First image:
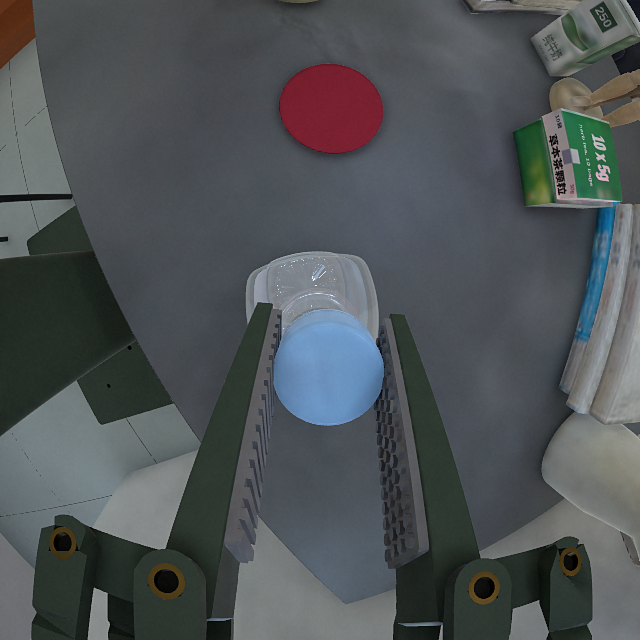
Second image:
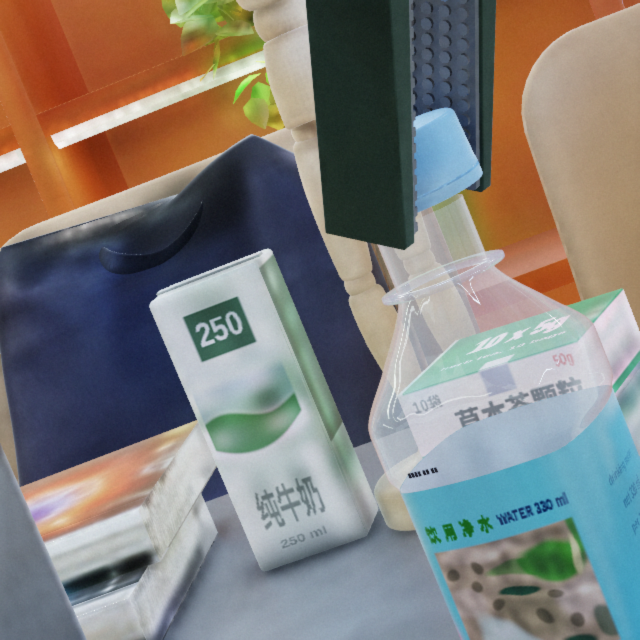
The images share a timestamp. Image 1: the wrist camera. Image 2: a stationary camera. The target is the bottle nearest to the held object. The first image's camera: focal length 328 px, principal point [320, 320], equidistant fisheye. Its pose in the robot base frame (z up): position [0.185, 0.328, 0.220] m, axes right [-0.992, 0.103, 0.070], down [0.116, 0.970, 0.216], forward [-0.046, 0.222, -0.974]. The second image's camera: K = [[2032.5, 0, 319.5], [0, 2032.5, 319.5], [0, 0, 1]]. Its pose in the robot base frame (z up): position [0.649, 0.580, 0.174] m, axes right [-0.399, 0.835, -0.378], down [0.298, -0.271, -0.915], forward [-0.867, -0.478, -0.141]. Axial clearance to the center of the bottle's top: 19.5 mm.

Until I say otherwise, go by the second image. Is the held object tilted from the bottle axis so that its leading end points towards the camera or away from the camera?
away

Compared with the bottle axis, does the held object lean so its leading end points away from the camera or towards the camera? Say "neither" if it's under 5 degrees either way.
neither

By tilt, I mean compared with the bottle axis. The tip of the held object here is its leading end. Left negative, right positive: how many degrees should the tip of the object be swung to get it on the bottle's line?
-3°

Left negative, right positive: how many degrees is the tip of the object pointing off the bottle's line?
3°
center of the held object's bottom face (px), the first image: [326, 356]
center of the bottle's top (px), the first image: [317, 332]
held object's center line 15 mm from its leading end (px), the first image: [328, 373]
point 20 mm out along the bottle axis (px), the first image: [321, 347]
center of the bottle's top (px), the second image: [441, 274]
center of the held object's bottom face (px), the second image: [426, 198]
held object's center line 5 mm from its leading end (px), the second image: [418, 180]
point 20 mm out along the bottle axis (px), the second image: [412, 202]
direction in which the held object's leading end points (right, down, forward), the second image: [0.42, 0.89, 0.18]
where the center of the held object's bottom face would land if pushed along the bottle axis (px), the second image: [455, 268]
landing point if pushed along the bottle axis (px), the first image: [322, 340]
